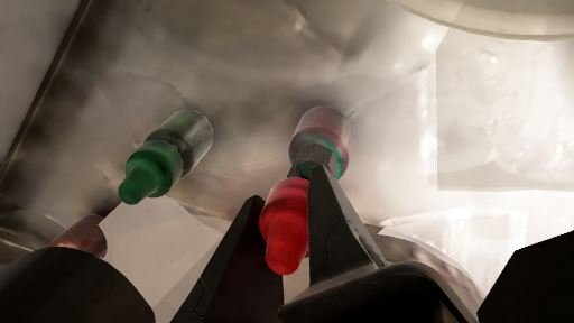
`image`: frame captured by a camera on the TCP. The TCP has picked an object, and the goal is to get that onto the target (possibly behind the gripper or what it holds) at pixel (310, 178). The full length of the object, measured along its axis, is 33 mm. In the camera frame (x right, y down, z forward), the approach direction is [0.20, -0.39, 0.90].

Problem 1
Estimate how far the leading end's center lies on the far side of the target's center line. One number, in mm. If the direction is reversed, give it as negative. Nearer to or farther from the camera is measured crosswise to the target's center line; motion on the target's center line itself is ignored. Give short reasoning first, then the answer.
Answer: Leading end at [300, 205], target at [310, 178]
Gap along the axis ≈ 17.3 mm
Pushed straight on, it lands at [308, 183]
Its miss has a component of 4.9 px farther from the camera
Scale that way ≈ 2.51 px/mm
Offset = 4.9 / 2.51 = 2.0 mm
Answer: 2.0
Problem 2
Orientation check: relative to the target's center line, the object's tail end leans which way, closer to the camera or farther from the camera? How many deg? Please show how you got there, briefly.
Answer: If it were straight, the object would be seen about 30° from end-on
It's seen about 30° from end-on
Its tail end leans 30 - 30 = 0°
Answer: 0 degrees
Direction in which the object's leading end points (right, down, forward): [0.21, -0.39, 0.90]
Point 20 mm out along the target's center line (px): [300, 204]
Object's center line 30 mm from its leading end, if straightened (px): [280, 256]
